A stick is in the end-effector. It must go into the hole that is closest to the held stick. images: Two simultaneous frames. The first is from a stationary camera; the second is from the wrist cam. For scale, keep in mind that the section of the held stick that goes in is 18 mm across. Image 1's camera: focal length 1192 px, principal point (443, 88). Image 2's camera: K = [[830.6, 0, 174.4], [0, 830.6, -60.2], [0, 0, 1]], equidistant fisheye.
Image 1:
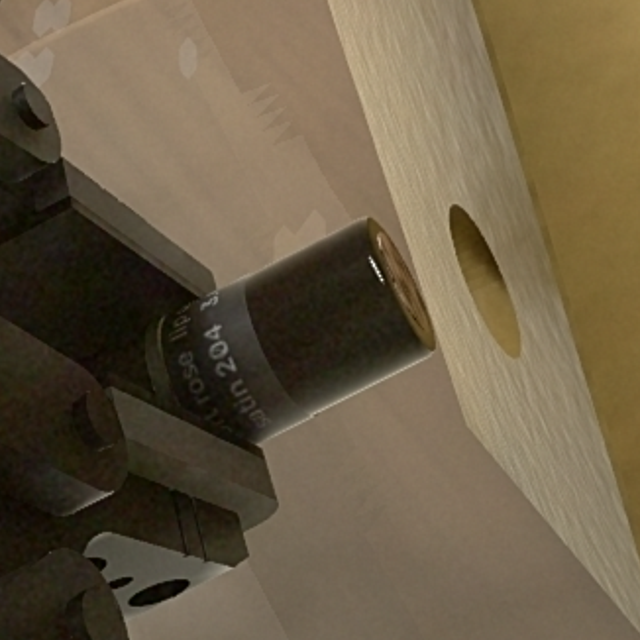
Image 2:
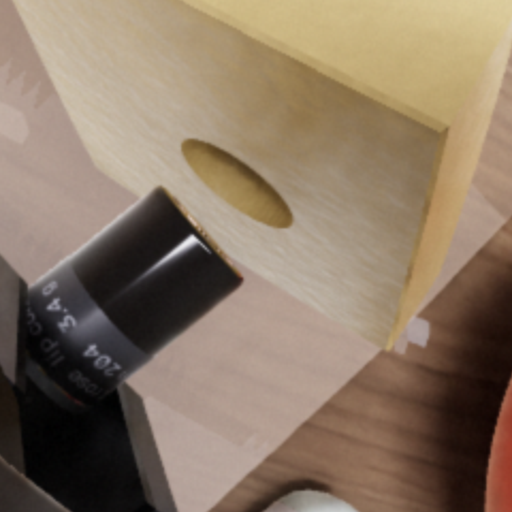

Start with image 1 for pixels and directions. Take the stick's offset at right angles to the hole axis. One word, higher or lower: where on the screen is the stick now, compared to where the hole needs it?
higher
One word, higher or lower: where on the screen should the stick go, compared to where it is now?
lower
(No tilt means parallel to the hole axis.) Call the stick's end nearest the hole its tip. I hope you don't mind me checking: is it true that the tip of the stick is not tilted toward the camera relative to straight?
No
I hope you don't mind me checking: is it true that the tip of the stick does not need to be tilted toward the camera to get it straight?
Yes
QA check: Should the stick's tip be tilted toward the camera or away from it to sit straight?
The tip should be tilted 19° away from the camera.
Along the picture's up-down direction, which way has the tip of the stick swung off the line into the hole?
Upward
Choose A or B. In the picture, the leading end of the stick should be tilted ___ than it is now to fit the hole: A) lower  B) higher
A
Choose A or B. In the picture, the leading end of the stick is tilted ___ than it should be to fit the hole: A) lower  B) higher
B
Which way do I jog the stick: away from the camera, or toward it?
away
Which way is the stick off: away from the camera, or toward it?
toward
